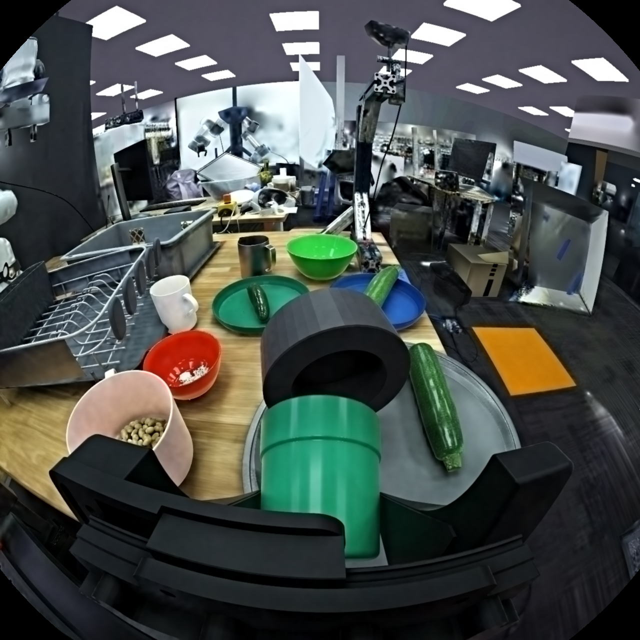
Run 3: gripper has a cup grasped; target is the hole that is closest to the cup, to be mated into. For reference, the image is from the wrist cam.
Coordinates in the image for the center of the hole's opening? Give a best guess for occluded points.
(340, 387)
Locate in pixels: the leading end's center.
(320, 429)
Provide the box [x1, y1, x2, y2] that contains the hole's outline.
[290, 350, 387, 416]
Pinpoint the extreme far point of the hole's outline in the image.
(346, 413)
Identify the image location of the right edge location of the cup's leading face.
(379, 422)
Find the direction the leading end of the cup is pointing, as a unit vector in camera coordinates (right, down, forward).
[0.01, -0.61, 0.80]
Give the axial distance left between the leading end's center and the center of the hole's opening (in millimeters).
39.5
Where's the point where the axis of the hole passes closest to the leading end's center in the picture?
(354, 430)
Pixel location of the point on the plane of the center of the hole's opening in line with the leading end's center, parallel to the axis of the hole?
(309, 384)
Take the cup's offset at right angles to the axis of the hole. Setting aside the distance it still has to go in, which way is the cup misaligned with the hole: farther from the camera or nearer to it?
Nearer
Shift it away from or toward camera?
Away
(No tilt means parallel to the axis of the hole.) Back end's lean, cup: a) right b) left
b
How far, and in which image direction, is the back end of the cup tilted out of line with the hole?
12° to the left
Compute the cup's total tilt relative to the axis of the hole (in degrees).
12
